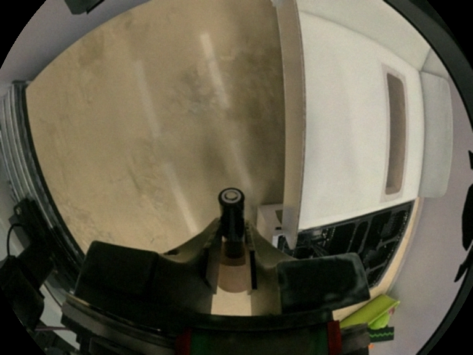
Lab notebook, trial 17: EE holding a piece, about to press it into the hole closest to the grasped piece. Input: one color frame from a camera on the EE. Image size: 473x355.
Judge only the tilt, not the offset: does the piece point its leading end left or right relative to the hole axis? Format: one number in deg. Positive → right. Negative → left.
1
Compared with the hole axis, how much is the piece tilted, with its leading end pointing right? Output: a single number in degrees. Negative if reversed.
1
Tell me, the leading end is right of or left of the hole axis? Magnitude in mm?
0.3 mm left
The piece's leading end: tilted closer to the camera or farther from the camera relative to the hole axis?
Farther
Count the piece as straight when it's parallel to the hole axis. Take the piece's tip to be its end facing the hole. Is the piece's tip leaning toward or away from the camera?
It's leaning away from the camera.
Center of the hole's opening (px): [234, 251]
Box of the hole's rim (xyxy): [223, 244, 245, 258]
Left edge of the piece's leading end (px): [224, 246]
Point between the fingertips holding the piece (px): [232, 217]
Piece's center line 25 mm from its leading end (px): [233, 230]
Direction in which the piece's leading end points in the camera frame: [0.01, 0.79, 0.61]
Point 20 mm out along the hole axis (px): [233, 234]
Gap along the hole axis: 6.3 mm
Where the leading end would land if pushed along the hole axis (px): [233, 250]
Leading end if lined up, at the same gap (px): [234, 246]
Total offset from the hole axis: 0.7 mm
